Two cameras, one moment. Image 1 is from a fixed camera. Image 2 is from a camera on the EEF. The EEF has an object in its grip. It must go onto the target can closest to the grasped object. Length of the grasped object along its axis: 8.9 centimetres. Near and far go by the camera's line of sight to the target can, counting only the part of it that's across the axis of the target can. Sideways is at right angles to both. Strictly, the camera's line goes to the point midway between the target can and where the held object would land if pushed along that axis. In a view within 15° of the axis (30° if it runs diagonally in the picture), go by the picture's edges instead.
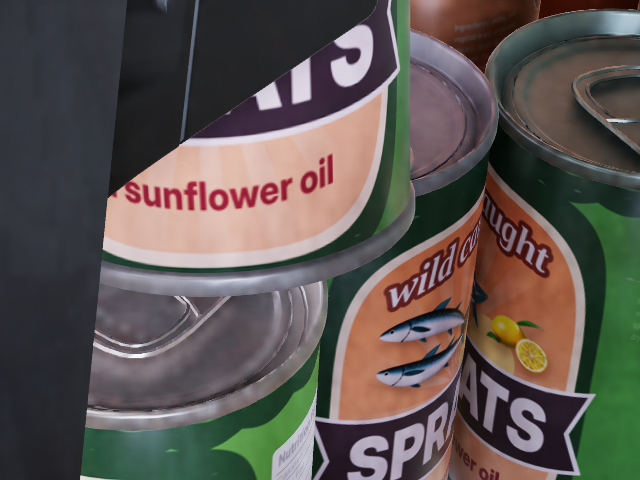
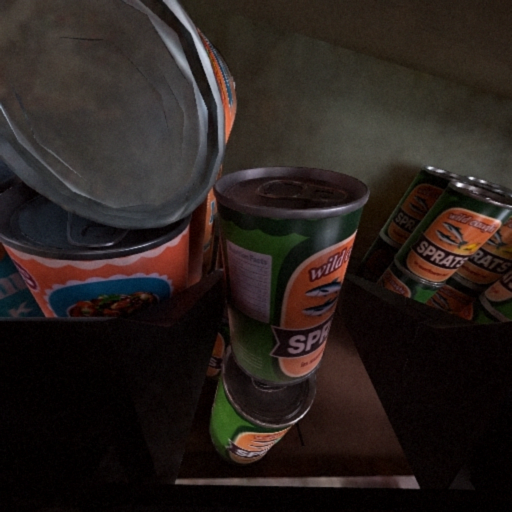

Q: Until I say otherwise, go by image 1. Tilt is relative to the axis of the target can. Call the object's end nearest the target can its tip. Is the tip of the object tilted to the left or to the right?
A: The tip is tilted to the right.
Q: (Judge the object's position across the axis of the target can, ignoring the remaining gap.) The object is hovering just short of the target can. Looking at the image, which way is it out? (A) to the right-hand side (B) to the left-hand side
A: A
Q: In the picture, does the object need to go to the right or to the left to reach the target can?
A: It needs to go to the left.
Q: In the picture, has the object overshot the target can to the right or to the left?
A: It has overshot to the right.
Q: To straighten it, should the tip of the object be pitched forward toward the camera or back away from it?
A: The tip should be pitched back away from the camera.
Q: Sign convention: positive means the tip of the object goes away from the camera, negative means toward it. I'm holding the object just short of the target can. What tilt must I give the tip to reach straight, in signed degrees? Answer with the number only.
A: 12.4
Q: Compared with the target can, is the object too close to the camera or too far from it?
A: Too far
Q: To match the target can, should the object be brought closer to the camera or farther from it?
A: Closer
